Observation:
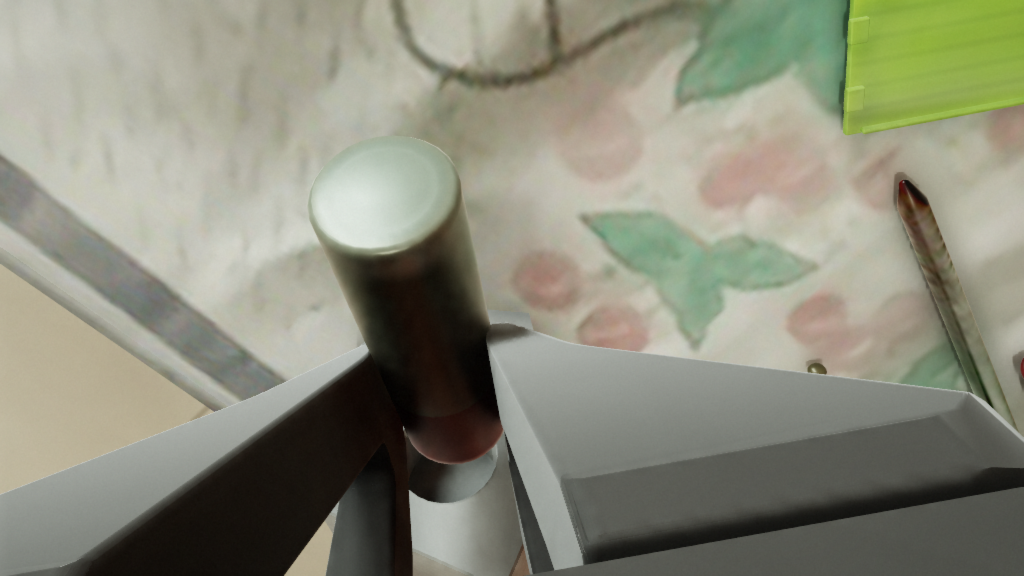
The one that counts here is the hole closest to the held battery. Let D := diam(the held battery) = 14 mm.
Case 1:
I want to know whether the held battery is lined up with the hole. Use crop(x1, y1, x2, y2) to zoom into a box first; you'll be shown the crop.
crop(230, 156, 650, 576)
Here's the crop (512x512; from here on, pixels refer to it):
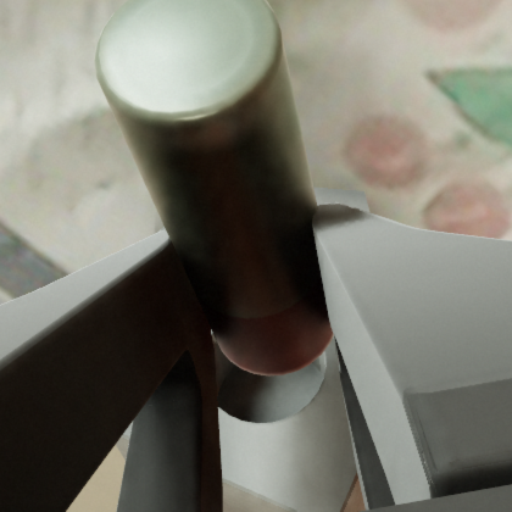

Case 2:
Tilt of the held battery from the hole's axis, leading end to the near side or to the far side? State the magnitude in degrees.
Near side, 1°

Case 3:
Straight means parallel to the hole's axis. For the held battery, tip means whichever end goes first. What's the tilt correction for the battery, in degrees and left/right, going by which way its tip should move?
3° left

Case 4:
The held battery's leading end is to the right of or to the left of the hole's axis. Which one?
Right

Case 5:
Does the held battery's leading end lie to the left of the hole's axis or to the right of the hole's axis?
Right

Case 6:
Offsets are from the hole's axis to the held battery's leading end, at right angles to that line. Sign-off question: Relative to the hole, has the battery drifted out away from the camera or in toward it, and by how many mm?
In toward the camera, 1.7 mm

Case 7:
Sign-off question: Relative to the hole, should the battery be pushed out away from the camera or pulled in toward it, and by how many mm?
Out away from the camera, 1.7 mm

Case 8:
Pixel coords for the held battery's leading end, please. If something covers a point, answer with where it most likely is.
[277, 323]

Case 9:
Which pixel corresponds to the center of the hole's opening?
[263, 362]

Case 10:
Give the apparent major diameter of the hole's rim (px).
125 px

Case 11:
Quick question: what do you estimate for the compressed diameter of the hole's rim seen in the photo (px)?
115 px

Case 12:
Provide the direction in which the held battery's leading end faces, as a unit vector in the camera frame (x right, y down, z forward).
[0.09, 0.54, 0.83]

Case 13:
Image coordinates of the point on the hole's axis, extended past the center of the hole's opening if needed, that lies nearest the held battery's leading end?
[252, 314]

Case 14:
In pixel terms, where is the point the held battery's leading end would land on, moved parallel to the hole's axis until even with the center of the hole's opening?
[286, 370]

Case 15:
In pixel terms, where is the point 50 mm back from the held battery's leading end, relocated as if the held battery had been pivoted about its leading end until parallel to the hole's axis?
[225, 40]
